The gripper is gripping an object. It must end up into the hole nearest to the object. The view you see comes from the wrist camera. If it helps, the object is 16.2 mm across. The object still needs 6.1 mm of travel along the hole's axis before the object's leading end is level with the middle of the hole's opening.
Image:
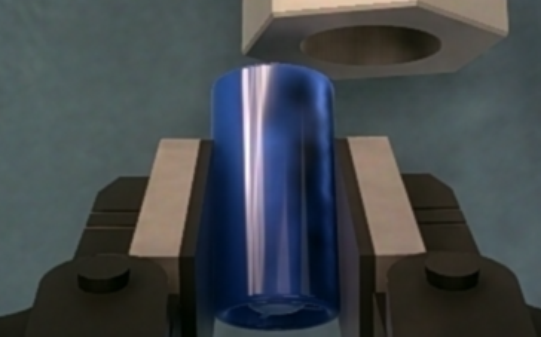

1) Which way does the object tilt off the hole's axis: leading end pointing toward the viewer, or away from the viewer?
away
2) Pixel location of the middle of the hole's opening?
[370, 46]
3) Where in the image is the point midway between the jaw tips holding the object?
[274, 232]
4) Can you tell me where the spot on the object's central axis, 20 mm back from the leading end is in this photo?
[275, 234]
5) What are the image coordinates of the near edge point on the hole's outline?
[373, 25]
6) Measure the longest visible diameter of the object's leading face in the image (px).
122
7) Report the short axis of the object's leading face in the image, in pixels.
51
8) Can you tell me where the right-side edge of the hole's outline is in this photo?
[442, 46]
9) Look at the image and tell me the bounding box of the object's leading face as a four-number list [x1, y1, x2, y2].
[211, 62, 333, 113]
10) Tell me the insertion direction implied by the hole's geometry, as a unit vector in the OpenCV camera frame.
[0.02, -0.94, 0.34]
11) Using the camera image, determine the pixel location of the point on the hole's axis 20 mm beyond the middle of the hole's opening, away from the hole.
[373, 195]
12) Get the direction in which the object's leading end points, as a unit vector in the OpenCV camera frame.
[0.00, -0.87, 0.50]
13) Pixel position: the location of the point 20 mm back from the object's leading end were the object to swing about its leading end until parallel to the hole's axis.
[270, 241]
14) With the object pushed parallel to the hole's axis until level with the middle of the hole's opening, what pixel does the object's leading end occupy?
[272, 45]
